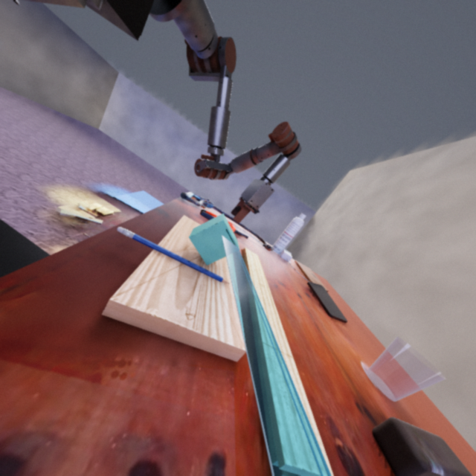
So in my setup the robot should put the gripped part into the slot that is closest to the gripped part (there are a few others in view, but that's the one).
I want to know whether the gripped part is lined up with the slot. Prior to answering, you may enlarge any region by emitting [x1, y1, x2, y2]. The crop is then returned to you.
[180, 190, 280, 290]
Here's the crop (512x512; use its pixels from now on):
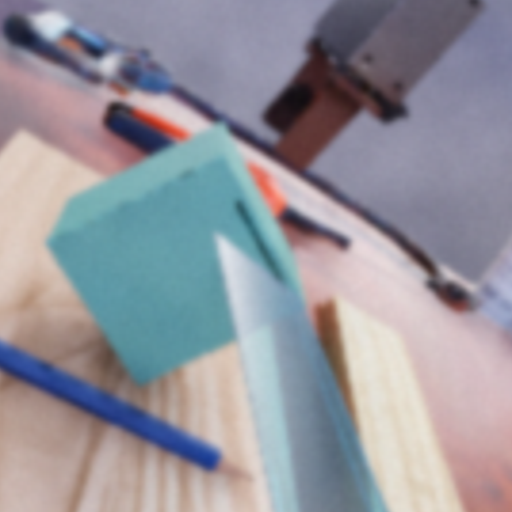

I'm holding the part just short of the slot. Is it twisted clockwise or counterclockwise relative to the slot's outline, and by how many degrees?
Counterclockwise, 22 degrees.

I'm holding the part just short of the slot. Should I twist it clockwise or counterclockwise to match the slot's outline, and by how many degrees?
Clockwise, 22 degrees.

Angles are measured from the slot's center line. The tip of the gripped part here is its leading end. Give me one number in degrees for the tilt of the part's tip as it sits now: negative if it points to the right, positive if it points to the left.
+4°

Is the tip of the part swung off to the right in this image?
No.

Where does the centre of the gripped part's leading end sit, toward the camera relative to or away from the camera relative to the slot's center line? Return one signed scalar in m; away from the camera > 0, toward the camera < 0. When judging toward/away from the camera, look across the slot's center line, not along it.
-0.0003
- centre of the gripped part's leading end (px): [257, 266]
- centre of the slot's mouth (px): [262, 248]
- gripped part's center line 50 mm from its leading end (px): [282, 341]
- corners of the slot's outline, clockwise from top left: [234, 203], [240, 200], [289, 291], [284, 293]
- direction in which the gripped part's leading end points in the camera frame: [-0.16, -0.34, 0.93]
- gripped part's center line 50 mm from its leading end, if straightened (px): [268, 344]
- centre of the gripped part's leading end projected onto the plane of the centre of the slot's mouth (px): [255, 248]
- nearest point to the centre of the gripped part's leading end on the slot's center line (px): [265, 266]
